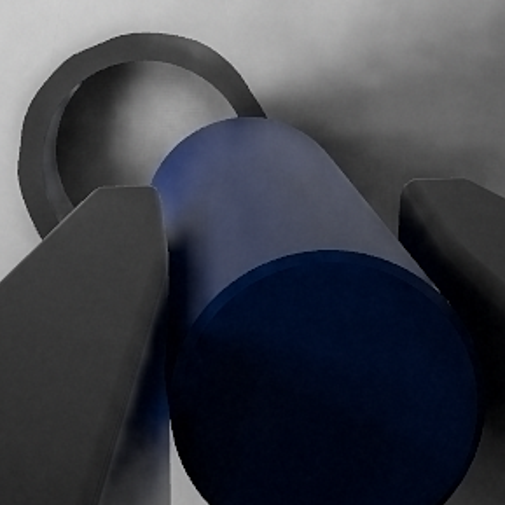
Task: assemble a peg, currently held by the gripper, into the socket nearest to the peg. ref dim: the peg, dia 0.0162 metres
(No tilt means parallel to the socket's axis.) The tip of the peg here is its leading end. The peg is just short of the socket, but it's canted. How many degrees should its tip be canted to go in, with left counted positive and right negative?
-8.0°

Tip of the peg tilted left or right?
Left

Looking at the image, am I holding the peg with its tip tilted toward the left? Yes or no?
Yes

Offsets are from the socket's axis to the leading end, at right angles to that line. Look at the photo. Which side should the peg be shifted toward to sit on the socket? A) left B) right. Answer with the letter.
A

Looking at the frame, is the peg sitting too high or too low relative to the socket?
Too low
